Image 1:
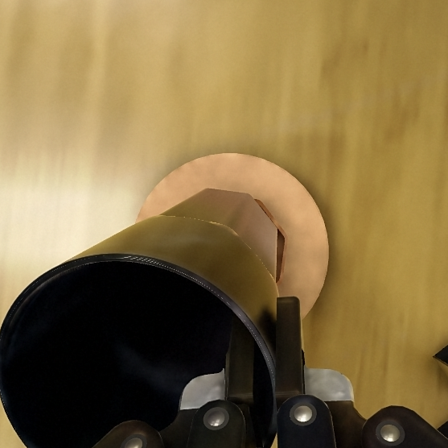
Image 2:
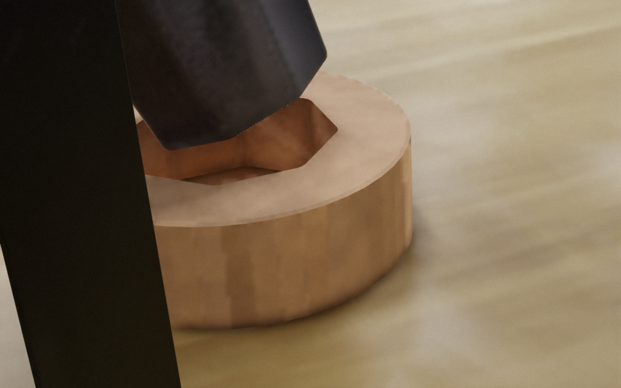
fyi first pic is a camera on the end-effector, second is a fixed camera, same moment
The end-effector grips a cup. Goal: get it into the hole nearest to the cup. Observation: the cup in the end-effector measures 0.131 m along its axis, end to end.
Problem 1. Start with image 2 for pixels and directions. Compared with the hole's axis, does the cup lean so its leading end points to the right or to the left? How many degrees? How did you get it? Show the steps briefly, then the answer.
Leading end at (239, 94)
20 mm back along its center line: (205, 31)
If it were straight, that would be at (232, 24)
The difference has a component of 27.7 px to the left
At about 3.84 px/mm, that's 27.7 / 3.84 = 7.2 mm
Its back end leans asin(7.2 / 20) = 21° that way, so its leading end points to the right
So: 21° right

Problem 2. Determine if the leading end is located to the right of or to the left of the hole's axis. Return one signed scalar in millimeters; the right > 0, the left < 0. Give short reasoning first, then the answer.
Leading end at (239, 94), hole at (227, 133)
Gap along the axis ≈ 9.2 mm
Pushed straight in, it lands at (242, 125)
Its miss has a component of 15.2 px to the right
Scale that way ≈ 3.69 px/mm
Offset = 15.2 / 3.69 = 4.1 mm
So: 4.1

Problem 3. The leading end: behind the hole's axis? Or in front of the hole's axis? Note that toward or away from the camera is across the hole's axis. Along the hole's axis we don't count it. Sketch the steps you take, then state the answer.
Leading end at (239, 94), hole at (227, 133)
Gap along the axis ≈ 9.2 mm
Pushed straight in, it lands at (242, 125)
Its miss has a component of 6.8 px away from the viewer
Scale that way ≈ 1.54 px/mm
Offset = 6.8 / 1.54 = 4.4 mm
So: Behind
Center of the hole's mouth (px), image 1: (229, 252)
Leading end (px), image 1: (223, 240)
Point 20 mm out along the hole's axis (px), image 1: (227, 251)
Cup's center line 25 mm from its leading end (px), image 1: (213, 258)
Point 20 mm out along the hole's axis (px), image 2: (220, 64)
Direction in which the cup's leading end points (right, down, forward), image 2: [0.42, 0.79, 0.46]
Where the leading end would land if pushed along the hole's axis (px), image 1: (224, 241)
